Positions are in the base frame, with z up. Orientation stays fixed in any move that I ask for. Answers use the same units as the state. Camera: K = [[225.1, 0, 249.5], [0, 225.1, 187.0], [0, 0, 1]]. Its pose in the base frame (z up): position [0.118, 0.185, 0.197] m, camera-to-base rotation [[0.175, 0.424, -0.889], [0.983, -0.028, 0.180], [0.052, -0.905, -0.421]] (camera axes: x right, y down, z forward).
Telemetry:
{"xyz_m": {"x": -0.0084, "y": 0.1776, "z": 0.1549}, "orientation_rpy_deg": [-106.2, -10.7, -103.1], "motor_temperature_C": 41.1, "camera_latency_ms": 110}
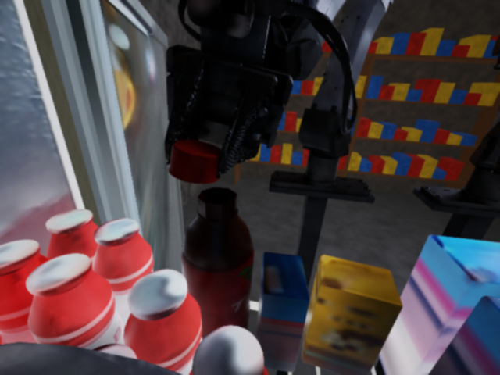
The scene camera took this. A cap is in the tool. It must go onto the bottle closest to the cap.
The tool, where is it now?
{"x": -0.0084, "y": 0.1776, "z": 0.1549}
